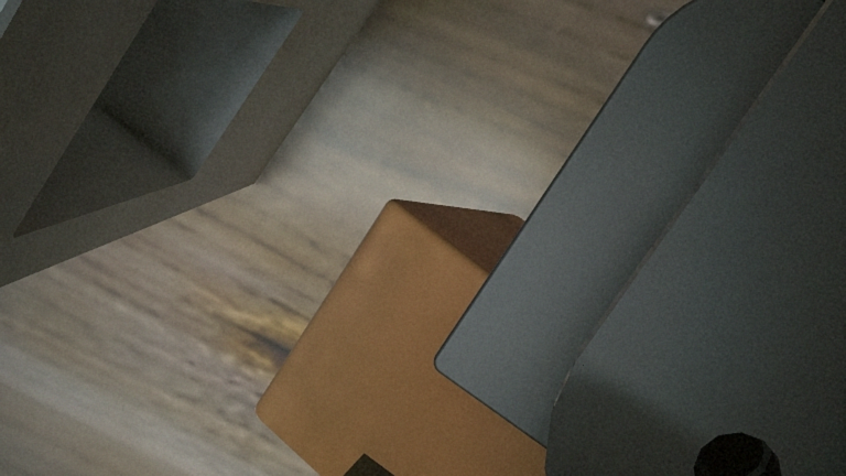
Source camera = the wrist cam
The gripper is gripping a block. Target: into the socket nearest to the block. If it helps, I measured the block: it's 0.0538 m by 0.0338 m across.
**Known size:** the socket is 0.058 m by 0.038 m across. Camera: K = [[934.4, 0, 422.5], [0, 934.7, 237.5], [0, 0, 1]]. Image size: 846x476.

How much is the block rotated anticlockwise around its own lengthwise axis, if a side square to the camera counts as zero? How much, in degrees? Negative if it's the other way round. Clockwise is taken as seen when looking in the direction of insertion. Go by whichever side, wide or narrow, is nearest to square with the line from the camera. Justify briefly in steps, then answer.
Across its leading end, its midline runs from [342, 384] to [461, 205]
Square to the camera, that would run from [330, 384] to [470, 210]
So it's rolled about 17° anticlockwise
=> +17
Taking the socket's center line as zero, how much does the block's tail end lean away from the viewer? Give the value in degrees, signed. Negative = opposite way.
-18
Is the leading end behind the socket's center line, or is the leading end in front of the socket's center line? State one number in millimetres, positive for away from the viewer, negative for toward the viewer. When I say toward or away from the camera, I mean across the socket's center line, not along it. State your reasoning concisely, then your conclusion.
Leading end at [400, 296], socket at [181, 105]
Gap along the axis ≈ 44.0 mm
Pushed straight in, it lands at [170, 121]
Its miss has a component of 1.0 px away from the viewer
Scale that way ≈ 1.98 px/mm
Offset = 1.0 / 1.98 = 0.5 mm
=> +0.5
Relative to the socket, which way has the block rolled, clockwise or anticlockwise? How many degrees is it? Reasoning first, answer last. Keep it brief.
Across its leading end, its midline runs from [342, 384] to [461, 205]
Matched to the socket, that would run from [344, 383] to [460, 205]
So it's rolled about 2° clockwise
=> Clockwise, 2°
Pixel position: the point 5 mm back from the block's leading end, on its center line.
[425, 316]
